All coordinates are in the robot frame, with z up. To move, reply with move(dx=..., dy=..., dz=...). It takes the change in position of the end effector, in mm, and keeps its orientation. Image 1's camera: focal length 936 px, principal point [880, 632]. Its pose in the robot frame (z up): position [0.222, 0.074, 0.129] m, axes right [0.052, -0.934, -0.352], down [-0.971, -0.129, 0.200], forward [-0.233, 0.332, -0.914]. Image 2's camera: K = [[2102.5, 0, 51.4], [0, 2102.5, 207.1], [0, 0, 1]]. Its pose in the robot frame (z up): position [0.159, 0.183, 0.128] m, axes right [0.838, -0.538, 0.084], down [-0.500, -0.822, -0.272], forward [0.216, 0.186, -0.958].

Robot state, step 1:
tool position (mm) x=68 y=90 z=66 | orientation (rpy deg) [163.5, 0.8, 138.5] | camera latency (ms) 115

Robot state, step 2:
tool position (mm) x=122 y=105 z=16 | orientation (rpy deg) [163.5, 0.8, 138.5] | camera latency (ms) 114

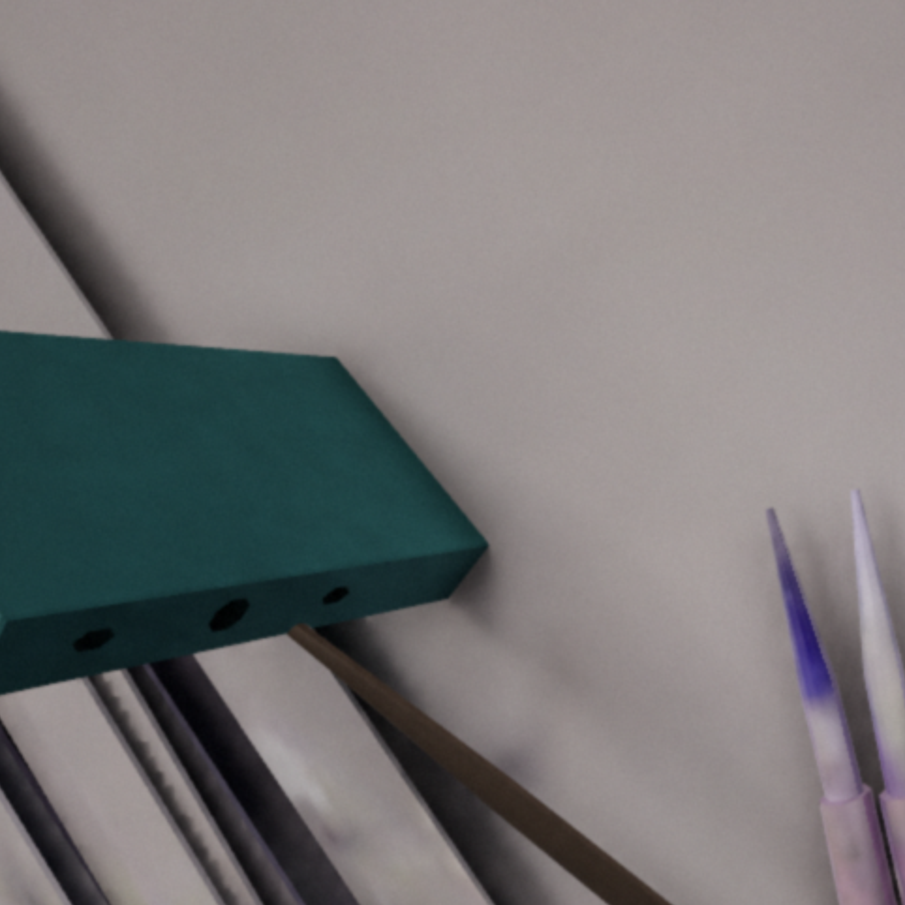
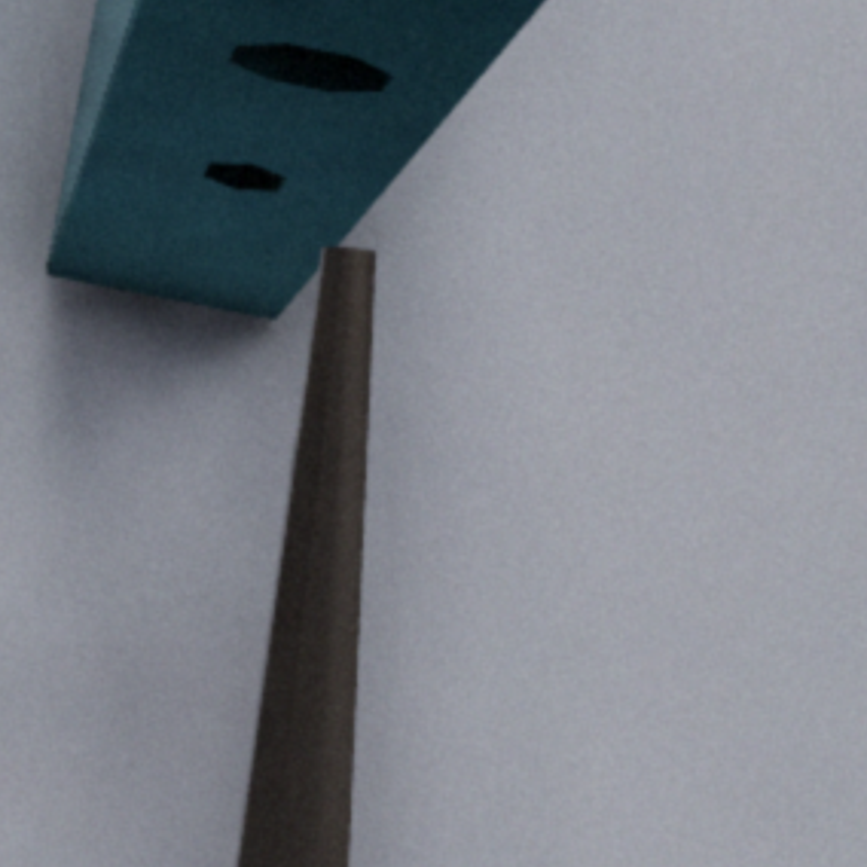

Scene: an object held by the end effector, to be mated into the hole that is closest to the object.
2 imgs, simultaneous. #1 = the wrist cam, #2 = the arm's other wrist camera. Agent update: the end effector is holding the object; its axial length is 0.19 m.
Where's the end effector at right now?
x=122 y=105 z=16
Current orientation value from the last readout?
[163.5, 0.8, 138.5]
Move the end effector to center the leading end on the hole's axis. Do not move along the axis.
move(dx=-3, dy=2, dz=4)
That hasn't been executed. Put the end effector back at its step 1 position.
move(dx=-54, dy=-15, dz=50)
